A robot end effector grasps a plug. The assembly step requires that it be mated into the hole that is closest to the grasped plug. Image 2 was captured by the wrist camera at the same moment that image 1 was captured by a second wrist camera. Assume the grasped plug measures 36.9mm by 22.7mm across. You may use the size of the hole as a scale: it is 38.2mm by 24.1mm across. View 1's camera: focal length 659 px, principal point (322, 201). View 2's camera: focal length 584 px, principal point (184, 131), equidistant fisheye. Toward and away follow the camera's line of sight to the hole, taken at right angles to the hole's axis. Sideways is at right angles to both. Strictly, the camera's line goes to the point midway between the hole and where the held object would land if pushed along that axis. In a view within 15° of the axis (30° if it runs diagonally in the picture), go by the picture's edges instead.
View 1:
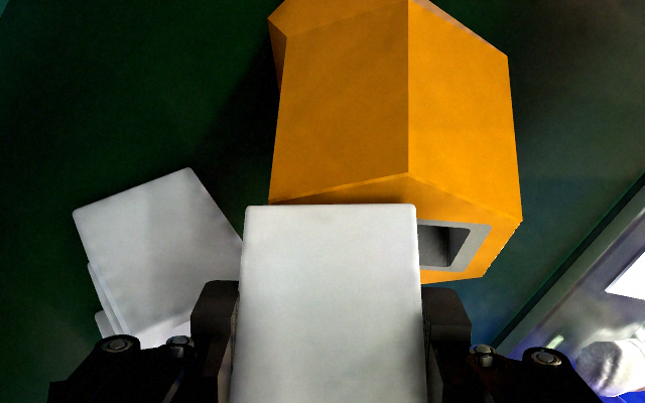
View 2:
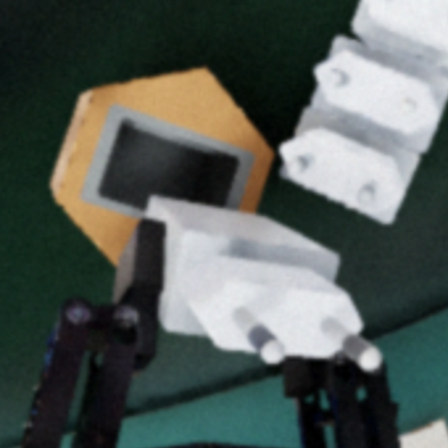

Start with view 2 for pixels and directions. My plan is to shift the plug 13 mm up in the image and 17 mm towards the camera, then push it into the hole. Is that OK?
Not yet. Tilt the plug's back end 3 deg up in the image, pivoting on its leading end. Twist it 7 deg clockwise, as seen from its back end. Then make that move, and guide it straight in.

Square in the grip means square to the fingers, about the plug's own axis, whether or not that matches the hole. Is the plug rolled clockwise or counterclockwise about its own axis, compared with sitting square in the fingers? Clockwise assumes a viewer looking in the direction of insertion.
counterclockwise
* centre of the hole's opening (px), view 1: (385, 243)
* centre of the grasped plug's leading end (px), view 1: (332, 227)
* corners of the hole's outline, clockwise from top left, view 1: (312, 215), (472, 228), (449, 267), (308, 256)
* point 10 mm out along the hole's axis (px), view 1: (384, 280)
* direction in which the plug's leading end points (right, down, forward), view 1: [0.02, -0.86, 0.52]
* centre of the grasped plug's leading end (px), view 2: (202, 243)
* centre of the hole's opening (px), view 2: (170, 176)
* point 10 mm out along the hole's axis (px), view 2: (179, 179)
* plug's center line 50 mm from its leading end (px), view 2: (257, 295)
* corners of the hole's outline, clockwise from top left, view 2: (122, 116), (240, 157), (216, 233), (96, 195)
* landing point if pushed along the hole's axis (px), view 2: (198, 240)
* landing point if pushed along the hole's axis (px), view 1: (333, 210)
